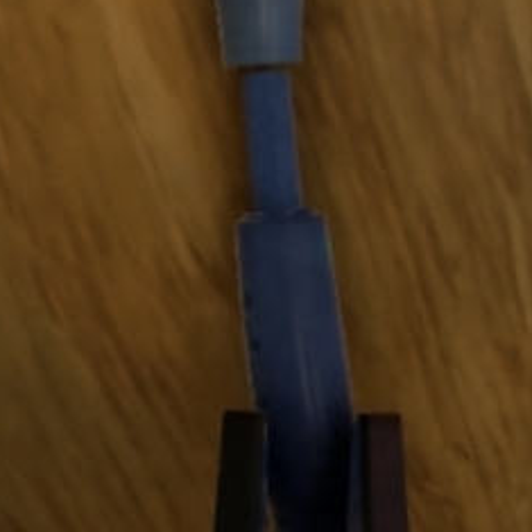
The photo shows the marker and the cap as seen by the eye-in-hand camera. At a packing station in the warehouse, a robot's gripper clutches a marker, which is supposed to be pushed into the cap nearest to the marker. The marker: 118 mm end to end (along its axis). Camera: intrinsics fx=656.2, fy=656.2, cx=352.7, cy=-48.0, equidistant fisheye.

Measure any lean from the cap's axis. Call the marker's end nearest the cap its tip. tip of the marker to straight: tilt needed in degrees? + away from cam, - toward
-12°
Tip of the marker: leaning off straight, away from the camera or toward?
Away
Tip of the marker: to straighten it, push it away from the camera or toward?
Toward
